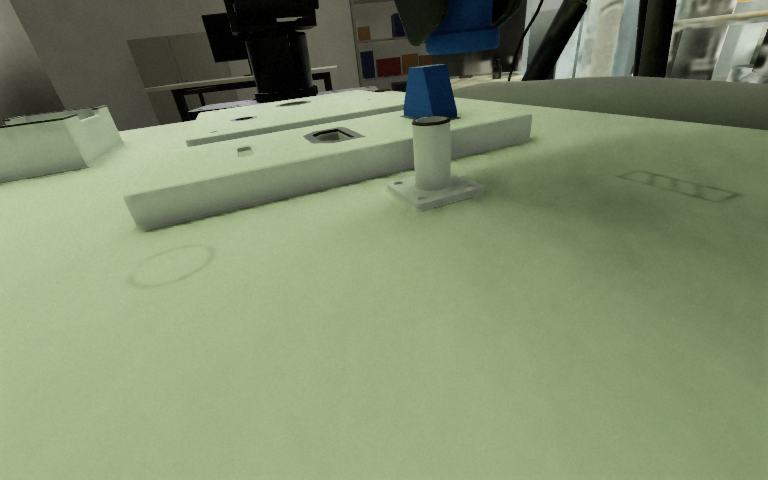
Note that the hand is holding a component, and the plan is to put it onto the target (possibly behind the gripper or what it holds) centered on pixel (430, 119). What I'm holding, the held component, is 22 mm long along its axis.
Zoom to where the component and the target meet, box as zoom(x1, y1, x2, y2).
zoom(360, 0, 580, 220)
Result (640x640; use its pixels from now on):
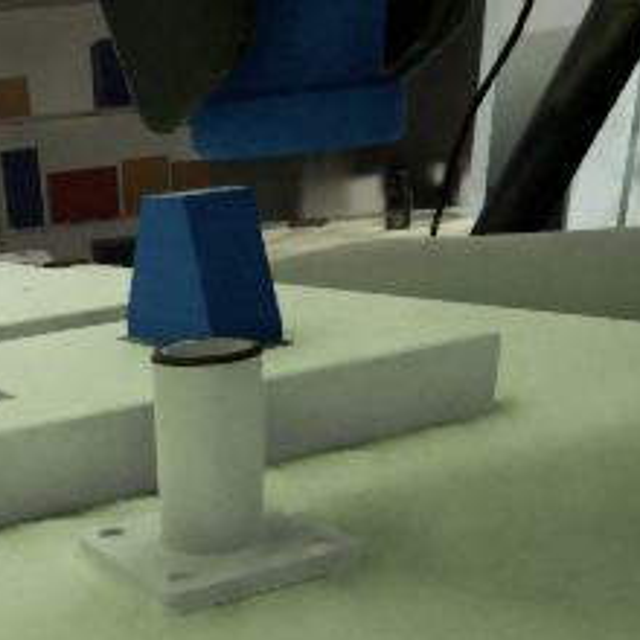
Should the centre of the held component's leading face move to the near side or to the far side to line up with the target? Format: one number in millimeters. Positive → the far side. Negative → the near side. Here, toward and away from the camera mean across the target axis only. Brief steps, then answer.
Lower end at [295, 149], target at [206, 347]
Gap along the axis ≈ 12.4 mm
Pushed straight on, it lands at [293, 333]
Its miss has a component of 7.4 px to the far side
Scale that way ≈ 2.32 px/mm
Offset = 7.4 / 2.32 = 3.2 mm
Final answer: -3.2
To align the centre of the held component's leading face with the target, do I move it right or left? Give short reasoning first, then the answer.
Lower end at [295, 149], target at [206, 347]
Gap along the axis ≈ 12.4 mm
Pushed straight on, it lands at [293, 333]
Its miss has a component of 87.7 px right
Scale that way ≈ 13.45 px/mm
Offset = 87.7 / 13.45 = 6.5 mm
Final answer: Left
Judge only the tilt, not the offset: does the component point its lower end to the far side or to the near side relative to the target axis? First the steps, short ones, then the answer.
If it were straight, the component would be seen about 89° from end-on
It's seen about 88° from end-on
Its top leans 89 - 88 = 1° to the near side, so its lower end points to the far side
Final answer: Far side
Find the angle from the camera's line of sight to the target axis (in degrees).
80°
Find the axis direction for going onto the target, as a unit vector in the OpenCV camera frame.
[0.10, 0.87, 0.48]
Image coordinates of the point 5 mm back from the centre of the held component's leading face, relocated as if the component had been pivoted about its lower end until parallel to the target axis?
[296, 65]
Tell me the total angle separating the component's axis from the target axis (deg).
2°
